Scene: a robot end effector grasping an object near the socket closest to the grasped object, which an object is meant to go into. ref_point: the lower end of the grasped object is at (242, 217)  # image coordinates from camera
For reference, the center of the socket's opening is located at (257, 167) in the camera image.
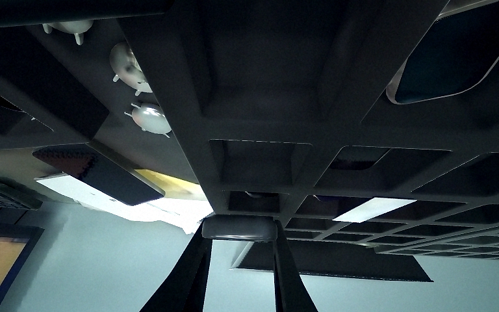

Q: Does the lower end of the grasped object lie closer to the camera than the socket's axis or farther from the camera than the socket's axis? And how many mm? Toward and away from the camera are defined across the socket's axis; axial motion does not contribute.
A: closer, 4.5 mm

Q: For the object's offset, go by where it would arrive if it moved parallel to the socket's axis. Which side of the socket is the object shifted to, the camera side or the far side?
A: The camera side, 4.5 mm.

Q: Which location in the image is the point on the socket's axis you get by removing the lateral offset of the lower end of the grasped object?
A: (255, 220)

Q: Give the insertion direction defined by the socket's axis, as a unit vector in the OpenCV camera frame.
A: [0.05, -0.84, 0.54]

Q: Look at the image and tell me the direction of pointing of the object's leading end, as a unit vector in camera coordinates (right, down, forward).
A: [0.04, -0.92, 0.39]

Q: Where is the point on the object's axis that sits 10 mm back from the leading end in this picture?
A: (241, 236)

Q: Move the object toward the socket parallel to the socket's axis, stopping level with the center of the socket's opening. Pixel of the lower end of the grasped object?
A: (246, 163)

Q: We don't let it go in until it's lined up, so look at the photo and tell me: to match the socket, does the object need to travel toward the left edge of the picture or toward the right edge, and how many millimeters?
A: Toward the right edge, 7.9 mm

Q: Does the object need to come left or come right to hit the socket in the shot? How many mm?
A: Right, 7.9 mm

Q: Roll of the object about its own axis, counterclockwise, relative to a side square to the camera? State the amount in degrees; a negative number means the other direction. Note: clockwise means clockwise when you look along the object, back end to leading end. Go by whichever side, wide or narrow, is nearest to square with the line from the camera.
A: +5

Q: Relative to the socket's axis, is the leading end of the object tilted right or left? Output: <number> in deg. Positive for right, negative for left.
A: -1

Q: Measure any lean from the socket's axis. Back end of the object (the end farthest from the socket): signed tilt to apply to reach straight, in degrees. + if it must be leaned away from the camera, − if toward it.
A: -10°

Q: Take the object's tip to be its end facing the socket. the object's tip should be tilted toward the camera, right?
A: no

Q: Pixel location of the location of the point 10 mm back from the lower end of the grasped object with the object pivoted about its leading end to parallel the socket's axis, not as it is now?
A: (241, 236)
